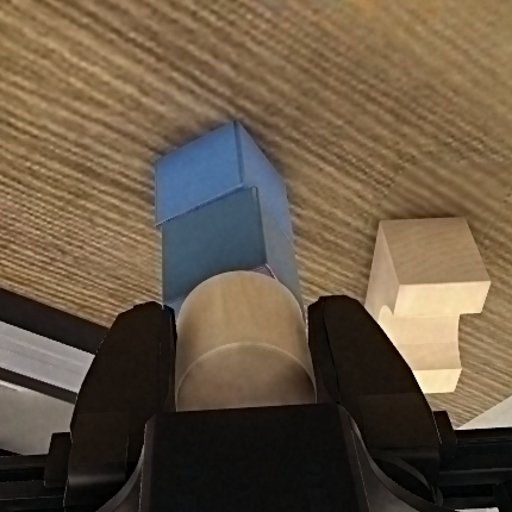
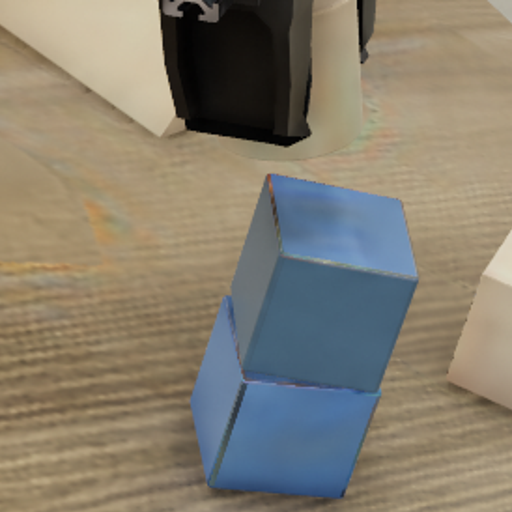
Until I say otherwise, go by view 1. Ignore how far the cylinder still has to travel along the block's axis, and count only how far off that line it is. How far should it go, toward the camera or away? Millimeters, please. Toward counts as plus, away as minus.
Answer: -16.2 mm
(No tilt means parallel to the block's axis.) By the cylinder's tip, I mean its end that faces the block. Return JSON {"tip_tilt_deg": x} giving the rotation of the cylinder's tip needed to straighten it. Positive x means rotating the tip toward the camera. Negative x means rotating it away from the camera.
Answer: {"tip_tilt_deg": 20}
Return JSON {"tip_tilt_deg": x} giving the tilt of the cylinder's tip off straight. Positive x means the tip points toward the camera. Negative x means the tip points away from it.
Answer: {"tip_tilt_deg": -20}
